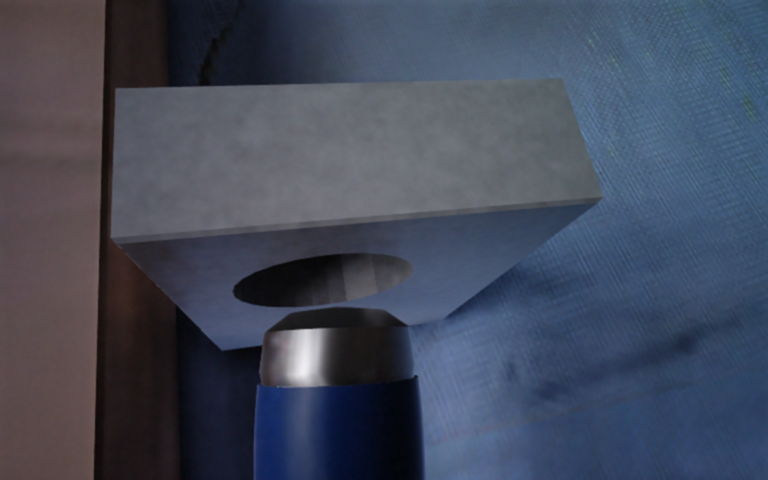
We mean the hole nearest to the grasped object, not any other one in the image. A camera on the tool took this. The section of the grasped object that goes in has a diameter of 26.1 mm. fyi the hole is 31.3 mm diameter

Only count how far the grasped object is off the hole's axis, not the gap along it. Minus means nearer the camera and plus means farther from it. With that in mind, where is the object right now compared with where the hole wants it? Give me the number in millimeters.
-1.5 mm
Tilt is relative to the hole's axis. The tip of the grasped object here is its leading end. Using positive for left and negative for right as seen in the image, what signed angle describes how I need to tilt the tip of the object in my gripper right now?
6°
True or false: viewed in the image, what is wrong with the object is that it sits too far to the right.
True
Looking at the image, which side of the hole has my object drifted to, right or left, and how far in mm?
Right, 1.6 mm
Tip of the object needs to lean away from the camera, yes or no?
Yes
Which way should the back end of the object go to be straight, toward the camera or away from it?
Toward the camera, by 8°.
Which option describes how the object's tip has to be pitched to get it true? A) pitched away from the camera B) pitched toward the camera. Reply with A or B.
A
